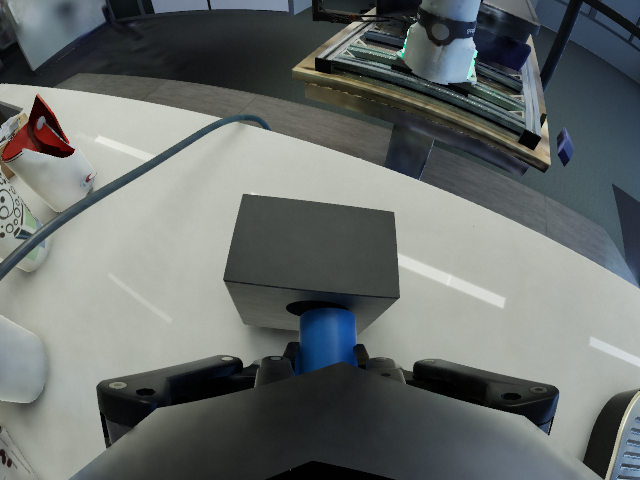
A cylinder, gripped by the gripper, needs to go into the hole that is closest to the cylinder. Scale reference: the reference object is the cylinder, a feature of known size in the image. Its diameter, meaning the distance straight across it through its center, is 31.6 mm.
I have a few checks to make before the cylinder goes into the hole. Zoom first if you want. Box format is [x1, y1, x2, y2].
[260, 230, 430, 400]
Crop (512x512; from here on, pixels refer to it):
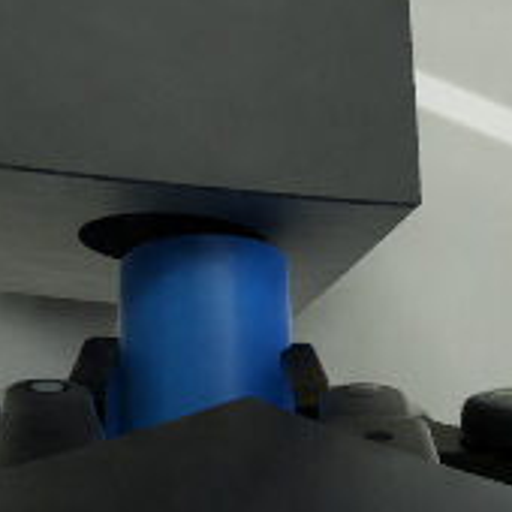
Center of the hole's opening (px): (172, 242)
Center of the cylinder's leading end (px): (203, 264)
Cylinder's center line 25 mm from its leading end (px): (204, 394)
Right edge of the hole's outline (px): (267, 248)
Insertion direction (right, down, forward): [0.06, -0.86, 0.50]
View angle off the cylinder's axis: 68.7°
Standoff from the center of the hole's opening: 5 mm
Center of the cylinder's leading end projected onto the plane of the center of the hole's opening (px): (204, 241)
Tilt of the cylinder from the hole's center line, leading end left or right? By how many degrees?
Left, 3.3°
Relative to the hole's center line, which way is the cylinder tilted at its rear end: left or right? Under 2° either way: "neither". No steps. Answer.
Right
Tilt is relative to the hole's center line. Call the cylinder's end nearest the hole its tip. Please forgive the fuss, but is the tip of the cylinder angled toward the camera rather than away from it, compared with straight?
No
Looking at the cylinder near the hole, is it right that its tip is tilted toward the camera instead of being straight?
No
